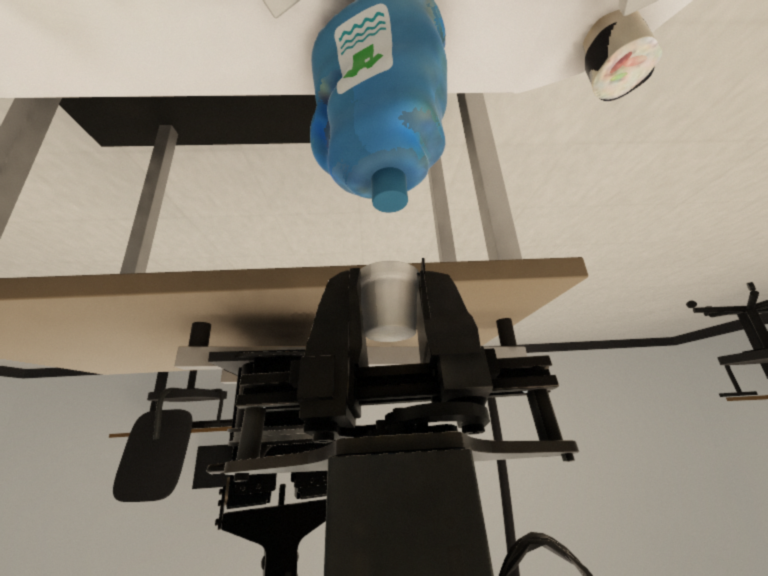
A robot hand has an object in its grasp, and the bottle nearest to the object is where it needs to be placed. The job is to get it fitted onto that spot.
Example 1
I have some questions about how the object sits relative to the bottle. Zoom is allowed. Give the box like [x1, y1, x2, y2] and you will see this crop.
[270, 140, 500, 370]
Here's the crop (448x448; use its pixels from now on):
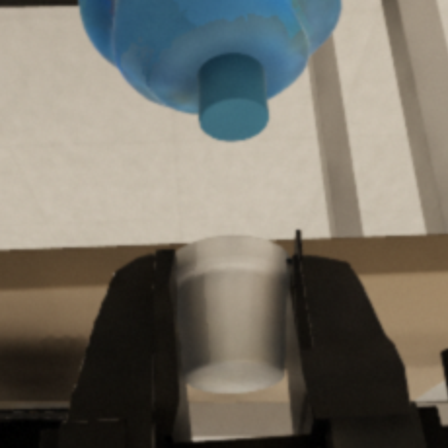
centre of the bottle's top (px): [234, 122]
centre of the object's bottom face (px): [229, 265]
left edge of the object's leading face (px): [167, 268]
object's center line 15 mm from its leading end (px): [232, 334]
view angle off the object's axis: 62 degrees
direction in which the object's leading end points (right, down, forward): [-0.04, -0.90, 0.44]
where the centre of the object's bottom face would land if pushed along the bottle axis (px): [220, 127]
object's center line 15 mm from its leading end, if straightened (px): [233, 336]
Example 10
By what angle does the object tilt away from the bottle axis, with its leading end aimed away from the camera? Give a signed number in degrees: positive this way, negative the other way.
5
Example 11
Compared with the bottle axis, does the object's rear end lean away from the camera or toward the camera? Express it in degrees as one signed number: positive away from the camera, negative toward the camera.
-5
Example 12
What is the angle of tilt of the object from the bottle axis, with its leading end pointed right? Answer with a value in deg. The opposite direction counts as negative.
1
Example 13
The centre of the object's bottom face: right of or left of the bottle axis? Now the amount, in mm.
3 mm left
